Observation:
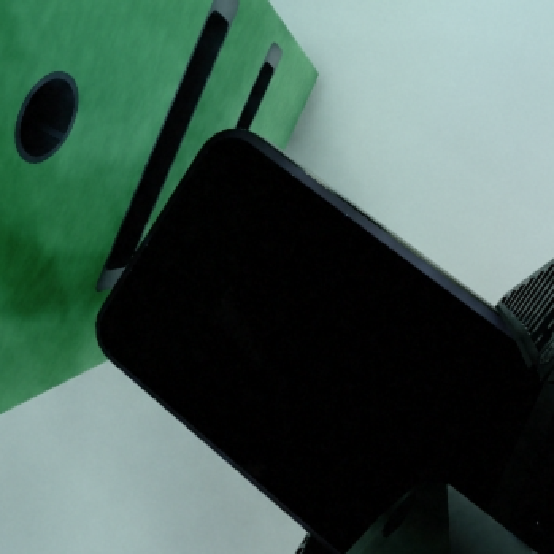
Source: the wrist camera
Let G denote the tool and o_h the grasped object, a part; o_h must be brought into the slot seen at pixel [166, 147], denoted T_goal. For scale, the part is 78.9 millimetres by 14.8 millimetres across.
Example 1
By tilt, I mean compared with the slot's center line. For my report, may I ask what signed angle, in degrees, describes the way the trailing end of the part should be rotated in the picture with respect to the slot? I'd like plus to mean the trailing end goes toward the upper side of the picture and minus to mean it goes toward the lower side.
+11°
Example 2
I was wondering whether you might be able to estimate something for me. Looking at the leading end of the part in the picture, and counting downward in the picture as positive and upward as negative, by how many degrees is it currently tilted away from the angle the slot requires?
-11°
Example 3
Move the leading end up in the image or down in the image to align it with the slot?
Up
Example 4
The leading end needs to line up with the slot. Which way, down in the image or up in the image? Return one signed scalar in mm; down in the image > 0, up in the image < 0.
-23
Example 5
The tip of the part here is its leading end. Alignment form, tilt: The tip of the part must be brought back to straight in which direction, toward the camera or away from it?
The tip must be brought back 6° toward the camera.
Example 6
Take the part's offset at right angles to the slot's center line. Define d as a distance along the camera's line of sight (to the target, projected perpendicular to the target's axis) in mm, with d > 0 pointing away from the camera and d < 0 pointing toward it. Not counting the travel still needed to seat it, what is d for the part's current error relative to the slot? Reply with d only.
-3
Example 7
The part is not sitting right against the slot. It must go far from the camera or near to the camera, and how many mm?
Far from the camera, by 3 mm.
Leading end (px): (158, 229)
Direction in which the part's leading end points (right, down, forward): [-0.77, -0.61, 0.17]
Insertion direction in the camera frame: [-0.89, -0.45, 0.08]
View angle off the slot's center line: 69 degrees
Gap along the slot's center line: 10 mm
